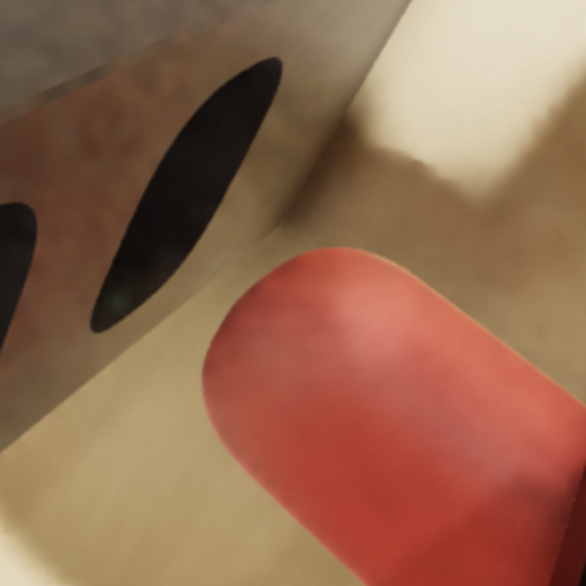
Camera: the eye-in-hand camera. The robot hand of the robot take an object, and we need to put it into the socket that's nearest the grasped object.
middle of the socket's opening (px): [184, 204]
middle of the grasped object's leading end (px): [240, 304]
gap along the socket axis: 10.9 mm
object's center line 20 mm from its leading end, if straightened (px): [366, 405]
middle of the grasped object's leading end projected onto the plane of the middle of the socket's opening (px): [171, 248]

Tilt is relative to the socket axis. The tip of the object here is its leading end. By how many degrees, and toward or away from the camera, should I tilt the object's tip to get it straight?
2 degrees, toward the camera.

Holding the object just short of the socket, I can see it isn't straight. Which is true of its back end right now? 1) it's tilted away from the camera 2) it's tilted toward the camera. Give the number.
2

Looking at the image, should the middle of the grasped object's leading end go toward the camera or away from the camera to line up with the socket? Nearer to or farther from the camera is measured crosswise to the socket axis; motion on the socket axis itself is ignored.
toward

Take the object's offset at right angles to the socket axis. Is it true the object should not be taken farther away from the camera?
Yes

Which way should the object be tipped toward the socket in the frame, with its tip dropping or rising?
dropping

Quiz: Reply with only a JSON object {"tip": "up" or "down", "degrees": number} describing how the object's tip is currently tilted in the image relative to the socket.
{"tip": "up", "degrees": 2}

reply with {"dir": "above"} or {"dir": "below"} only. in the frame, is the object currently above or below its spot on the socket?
{"dir": "below"}
